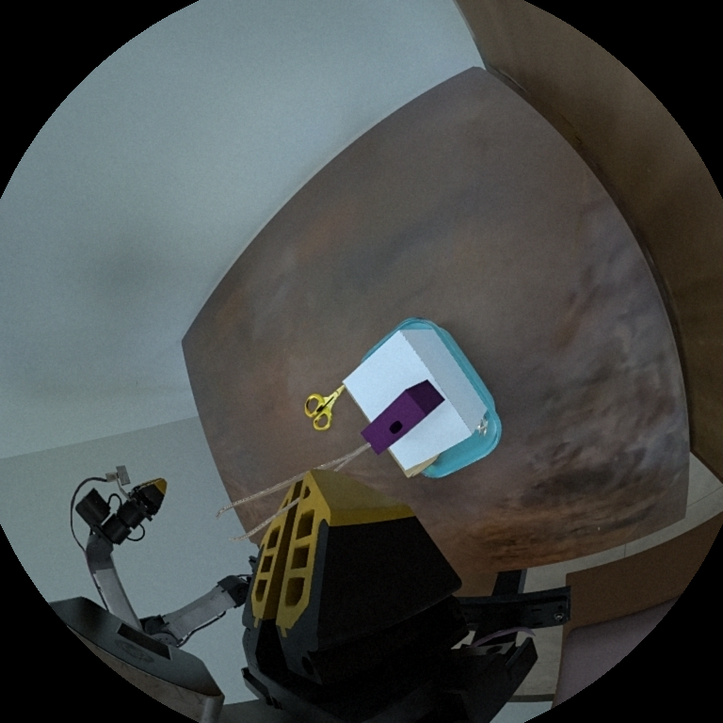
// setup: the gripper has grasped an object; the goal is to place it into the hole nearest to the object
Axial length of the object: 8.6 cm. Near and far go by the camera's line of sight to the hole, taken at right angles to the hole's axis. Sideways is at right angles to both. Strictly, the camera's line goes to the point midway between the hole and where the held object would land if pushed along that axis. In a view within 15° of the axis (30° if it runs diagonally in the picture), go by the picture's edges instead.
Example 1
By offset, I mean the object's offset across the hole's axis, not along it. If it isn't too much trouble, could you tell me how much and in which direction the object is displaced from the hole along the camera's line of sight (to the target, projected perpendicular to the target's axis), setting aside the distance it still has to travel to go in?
3.8 mm away from the camera
